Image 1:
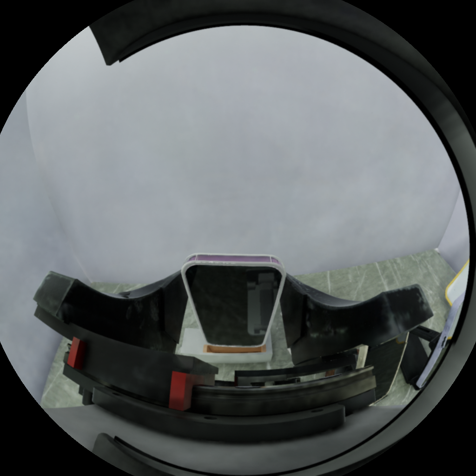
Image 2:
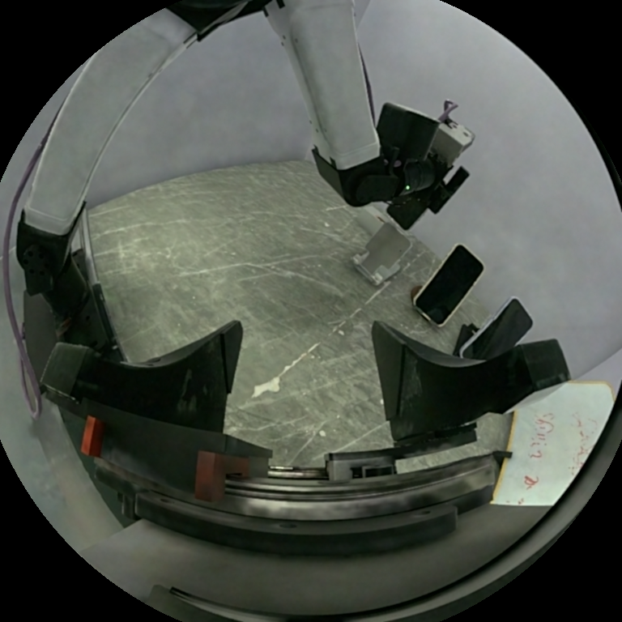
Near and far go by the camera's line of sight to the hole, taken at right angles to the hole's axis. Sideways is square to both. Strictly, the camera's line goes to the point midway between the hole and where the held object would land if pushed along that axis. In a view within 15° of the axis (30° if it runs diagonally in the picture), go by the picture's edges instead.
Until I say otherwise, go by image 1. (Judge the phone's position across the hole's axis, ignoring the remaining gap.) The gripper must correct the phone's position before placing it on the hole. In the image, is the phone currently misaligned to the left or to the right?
To the right
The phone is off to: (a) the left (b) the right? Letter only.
b
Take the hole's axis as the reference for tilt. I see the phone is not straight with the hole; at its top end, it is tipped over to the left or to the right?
It is tipped to the right.
